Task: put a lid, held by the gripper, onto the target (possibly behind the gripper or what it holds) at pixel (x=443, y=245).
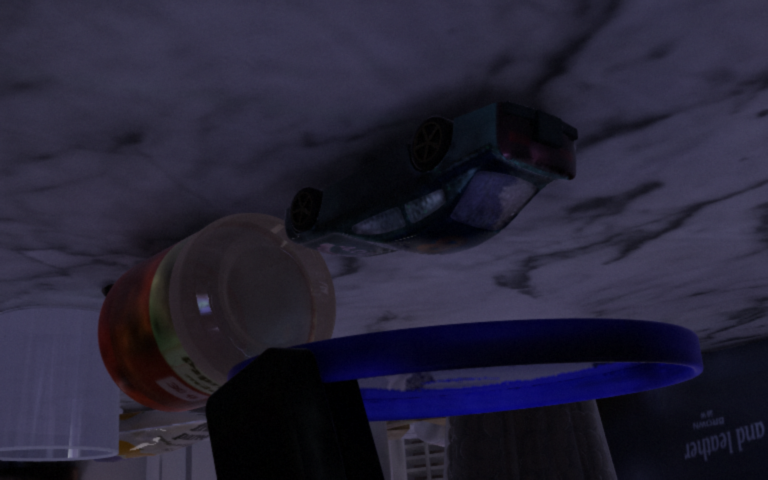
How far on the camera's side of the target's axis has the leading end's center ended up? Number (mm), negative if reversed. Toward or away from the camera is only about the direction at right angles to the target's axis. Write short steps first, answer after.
Leading end at (457, 360), target at (443, 245)
Gap along the axis ≈ 23.9 mm
Pushed straight on, it lands at (446, 242)
Its miss has a component of 2.3 px toward the camera
Scale that way ≈ 1.5 px/mm
Offset = 2.3 / 1.5 = 1.5 mm
Final answer: 1.5
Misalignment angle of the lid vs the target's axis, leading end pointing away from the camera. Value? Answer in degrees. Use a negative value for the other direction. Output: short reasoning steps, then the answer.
If it were straight, the lid would be seen about 80° from end-on
It's seen about 82° from end-on
Its rear end leans 82 - 80 = 2° away from the camera, so its leading end points toward the camera
Final answer: -2
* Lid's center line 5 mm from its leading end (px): (460, 386)
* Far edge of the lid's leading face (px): (459, 385)
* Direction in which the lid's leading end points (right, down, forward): [-0.07, -0.96, 0.29]
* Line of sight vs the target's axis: 72°
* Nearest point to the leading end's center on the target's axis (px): (454, 361)
